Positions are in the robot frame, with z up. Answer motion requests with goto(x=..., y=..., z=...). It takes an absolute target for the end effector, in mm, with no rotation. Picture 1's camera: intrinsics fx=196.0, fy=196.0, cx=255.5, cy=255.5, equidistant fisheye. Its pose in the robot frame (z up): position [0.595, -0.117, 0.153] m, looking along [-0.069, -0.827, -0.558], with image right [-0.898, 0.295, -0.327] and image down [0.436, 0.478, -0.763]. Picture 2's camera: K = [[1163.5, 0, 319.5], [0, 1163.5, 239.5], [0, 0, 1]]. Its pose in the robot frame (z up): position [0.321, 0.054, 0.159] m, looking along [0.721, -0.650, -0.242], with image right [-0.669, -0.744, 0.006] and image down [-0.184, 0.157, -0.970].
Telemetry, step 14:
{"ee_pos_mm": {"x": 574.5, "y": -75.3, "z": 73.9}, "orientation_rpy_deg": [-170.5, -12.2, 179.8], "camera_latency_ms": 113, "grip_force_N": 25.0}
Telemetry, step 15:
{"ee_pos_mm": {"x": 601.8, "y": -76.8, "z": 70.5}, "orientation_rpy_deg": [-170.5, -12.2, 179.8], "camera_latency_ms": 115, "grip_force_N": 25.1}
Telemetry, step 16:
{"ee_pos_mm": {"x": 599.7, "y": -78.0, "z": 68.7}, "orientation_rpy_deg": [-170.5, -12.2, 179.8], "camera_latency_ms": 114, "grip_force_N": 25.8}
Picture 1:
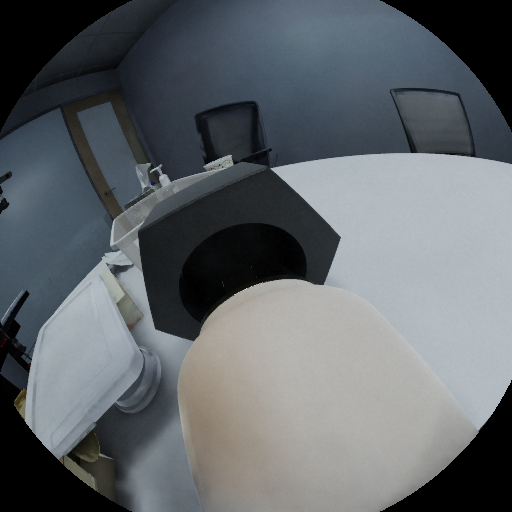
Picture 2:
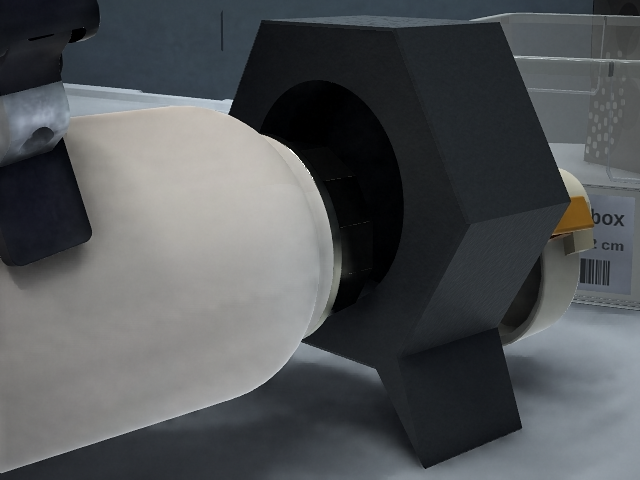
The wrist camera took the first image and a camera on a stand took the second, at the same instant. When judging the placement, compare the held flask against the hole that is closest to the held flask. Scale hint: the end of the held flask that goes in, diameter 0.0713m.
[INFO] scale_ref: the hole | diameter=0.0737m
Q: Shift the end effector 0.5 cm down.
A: goto(x=599.7, y=-78.0, z=63.7)
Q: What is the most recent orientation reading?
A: [-170.5, -12.2, 179.8]
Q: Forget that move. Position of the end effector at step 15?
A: {"x": 601.8, "y": -76.8, "z": 70.5}
